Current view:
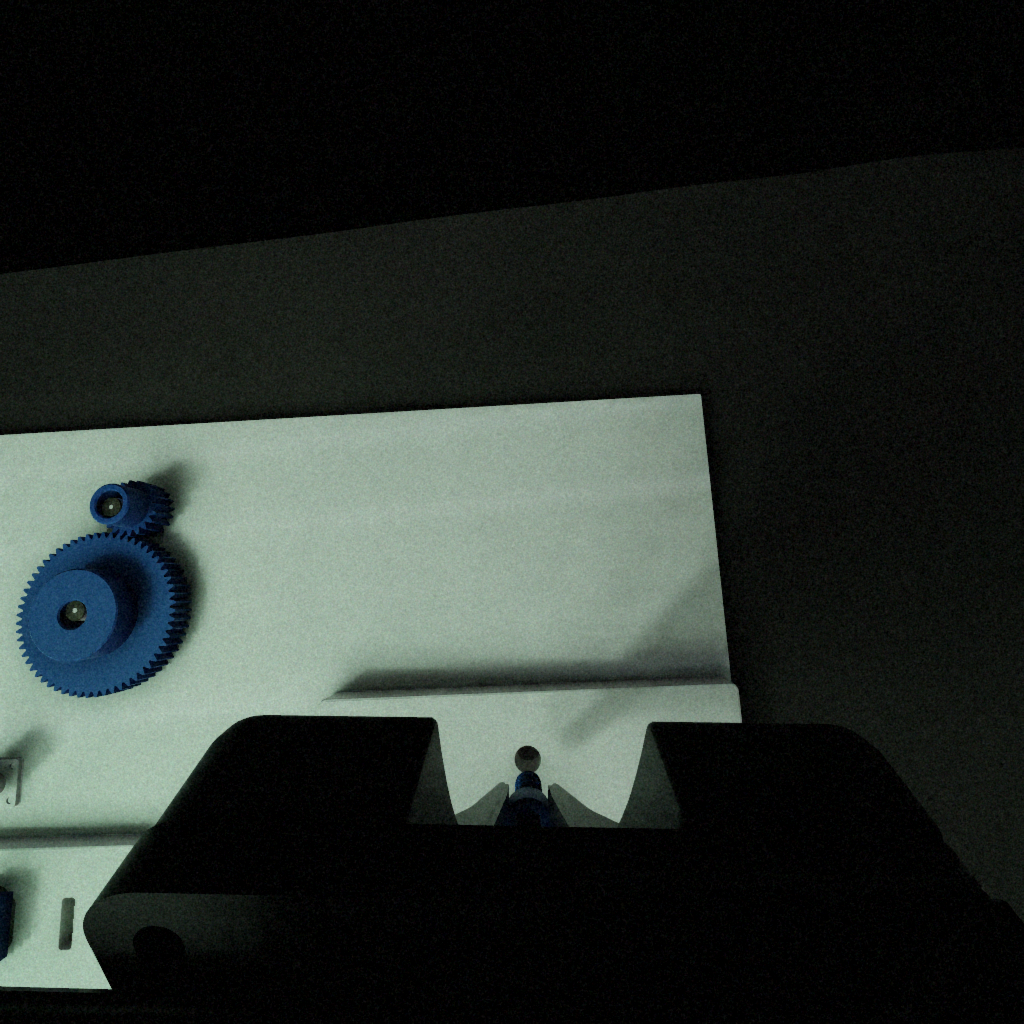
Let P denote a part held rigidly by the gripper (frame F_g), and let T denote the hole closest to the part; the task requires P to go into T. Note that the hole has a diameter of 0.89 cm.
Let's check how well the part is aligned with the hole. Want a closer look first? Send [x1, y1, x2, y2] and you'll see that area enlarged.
[470, 710, 600, 840]
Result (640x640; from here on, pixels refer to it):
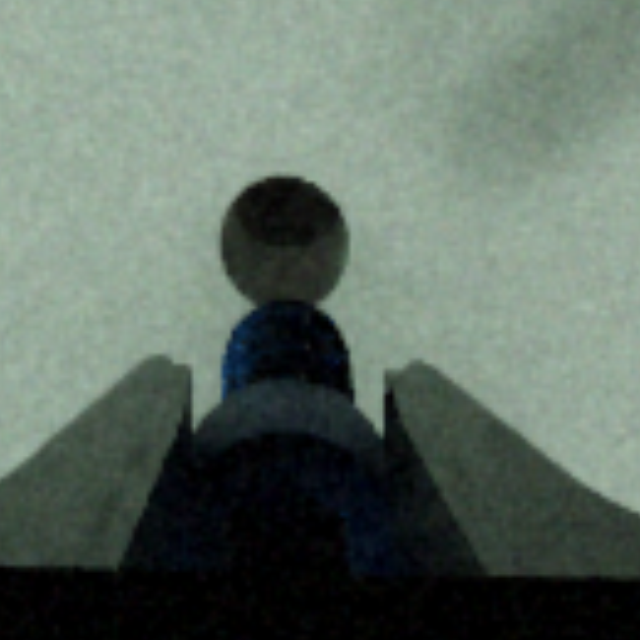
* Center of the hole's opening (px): [284, 243]
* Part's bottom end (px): [286, 363]
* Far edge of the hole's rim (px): [282, 311]
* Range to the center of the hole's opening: 20.3 cm
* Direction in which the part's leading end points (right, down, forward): [0.04, 0.15, 0.99]
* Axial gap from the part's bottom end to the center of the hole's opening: 17.6 mm
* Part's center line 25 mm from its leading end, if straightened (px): [280, 527]
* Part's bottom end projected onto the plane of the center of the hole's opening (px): [289, 275]
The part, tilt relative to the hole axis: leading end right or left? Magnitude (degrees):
Left, 0.3 degrees
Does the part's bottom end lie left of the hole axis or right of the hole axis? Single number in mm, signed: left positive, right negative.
-0.4
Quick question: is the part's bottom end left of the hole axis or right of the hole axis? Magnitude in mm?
Right, 0.4 mm
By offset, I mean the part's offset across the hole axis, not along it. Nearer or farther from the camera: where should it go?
nearer
